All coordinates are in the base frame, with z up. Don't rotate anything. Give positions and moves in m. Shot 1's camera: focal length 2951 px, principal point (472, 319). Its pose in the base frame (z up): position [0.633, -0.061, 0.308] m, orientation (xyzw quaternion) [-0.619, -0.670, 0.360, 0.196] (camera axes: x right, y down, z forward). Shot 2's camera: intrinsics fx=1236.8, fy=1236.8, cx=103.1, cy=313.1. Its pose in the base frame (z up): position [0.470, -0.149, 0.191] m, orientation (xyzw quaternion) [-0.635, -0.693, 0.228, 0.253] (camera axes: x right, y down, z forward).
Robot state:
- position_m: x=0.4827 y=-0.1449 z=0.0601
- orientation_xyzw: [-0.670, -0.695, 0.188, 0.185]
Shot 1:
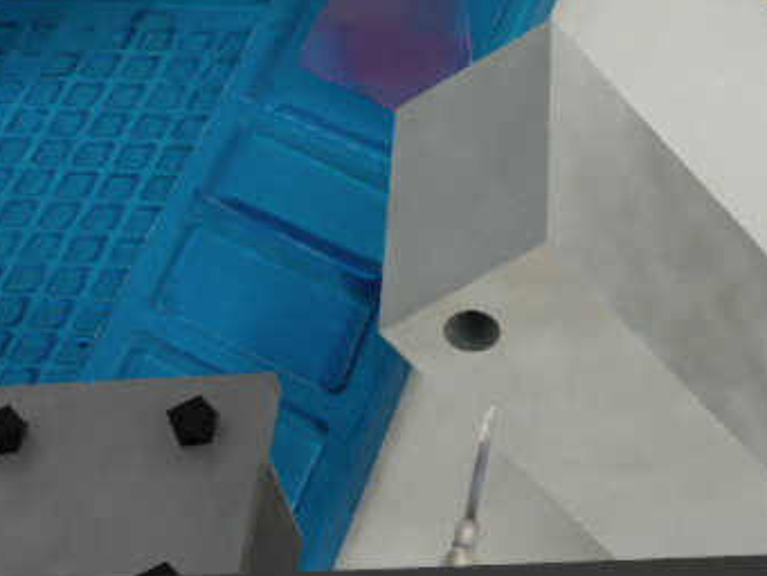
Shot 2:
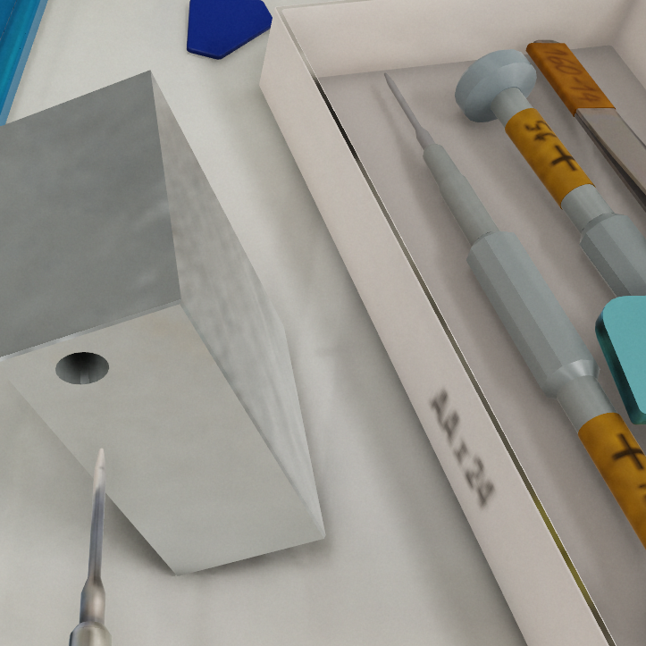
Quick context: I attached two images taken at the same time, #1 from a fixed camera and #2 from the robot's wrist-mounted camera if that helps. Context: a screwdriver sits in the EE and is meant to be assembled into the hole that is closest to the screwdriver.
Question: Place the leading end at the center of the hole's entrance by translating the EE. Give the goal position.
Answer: x=0.4726 y=-0.1484 z=0.0638
